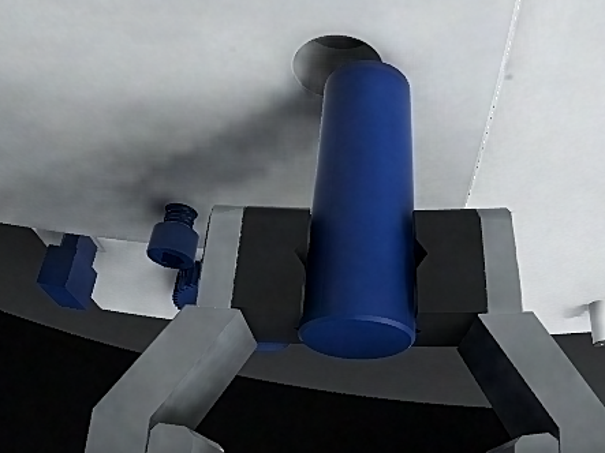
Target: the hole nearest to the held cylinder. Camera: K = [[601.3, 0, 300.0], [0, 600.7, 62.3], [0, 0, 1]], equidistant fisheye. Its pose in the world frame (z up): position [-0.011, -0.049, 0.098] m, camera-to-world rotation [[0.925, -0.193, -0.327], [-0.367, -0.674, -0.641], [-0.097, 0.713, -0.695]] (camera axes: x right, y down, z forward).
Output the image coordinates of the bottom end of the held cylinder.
[367, 90]
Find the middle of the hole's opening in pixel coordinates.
[337, 68]
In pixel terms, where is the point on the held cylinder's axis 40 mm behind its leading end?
[359, 280]
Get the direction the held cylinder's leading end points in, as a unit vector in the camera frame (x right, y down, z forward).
[0.10, -0.67, 0.74]
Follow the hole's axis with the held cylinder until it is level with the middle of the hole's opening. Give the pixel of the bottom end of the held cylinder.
[367, 83]
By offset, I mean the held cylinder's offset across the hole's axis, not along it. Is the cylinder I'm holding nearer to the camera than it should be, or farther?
It's farther than it should be.
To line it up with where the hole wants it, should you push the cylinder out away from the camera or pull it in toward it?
Pull in
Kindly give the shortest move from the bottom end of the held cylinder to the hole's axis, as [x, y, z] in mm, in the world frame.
[-4.2, 5.4, 0.0]
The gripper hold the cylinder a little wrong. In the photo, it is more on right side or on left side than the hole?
Right side
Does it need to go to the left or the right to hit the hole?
left
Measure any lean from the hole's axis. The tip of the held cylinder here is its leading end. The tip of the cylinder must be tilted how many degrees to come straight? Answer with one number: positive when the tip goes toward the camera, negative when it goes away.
+4°
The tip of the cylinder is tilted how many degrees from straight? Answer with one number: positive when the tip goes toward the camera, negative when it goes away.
-4°
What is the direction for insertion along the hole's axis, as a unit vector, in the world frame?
[0.00, 0.00, -1.00]
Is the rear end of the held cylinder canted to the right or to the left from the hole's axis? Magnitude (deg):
0 degrees
